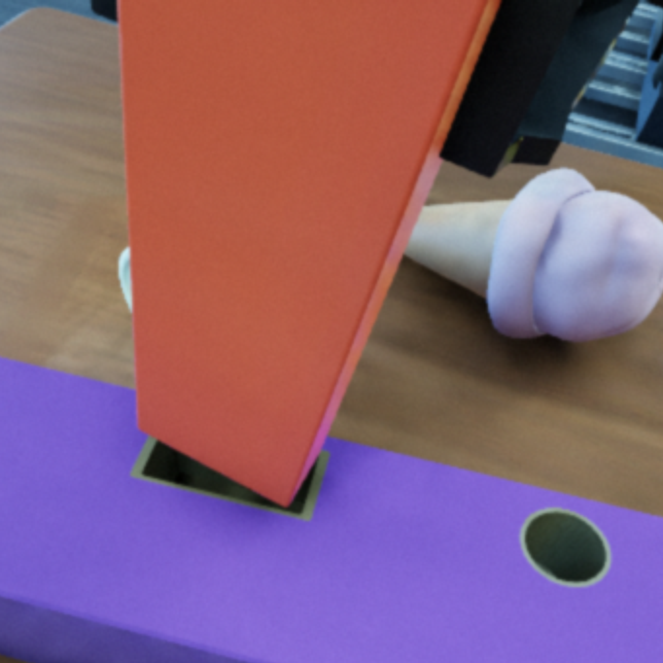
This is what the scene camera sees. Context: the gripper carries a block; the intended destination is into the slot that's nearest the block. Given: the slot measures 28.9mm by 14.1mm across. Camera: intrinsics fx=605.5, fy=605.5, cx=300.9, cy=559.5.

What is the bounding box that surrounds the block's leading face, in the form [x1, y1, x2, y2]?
[136, 377, 319, 510]

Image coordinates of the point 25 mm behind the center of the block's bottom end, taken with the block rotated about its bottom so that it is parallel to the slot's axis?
(225, 319)

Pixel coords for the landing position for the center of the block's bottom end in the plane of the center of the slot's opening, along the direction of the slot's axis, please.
(231, 461)

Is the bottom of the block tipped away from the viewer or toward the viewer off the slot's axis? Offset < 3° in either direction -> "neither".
away

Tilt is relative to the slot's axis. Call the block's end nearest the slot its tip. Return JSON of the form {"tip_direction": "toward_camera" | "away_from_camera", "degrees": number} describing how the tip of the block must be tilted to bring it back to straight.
{"tip_direction": "toward_camera", "degrees": 5}

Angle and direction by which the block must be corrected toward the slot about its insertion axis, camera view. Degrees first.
11° counterclockwise

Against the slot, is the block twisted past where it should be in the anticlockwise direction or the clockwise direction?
clockwise

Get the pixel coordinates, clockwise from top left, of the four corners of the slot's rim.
(168, 416), (320, 453), (301, 515), (140, 474)

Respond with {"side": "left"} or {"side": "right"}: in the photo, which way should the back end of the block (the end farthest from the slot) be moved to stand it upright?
{"side": "left"}

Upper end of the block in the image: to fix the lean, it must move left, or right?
left

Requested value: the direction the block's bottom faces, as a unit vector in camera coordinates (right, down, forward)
[-0.21, 0.41, 0.89]

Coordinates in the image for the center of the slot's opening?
(232, 463)

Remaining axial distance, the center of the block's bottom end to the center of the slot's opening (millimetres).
5.4 mm

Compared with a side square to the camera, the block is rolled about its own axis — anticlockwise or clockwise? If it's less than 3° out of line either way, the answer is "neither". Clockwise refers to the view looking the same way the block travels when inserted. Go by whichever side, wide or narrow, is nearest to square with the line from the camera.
clockwise

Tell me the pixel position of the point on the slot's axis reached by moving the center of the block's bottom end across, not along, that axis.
(231, 443)

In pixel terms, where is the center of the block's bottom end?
(230, 441)
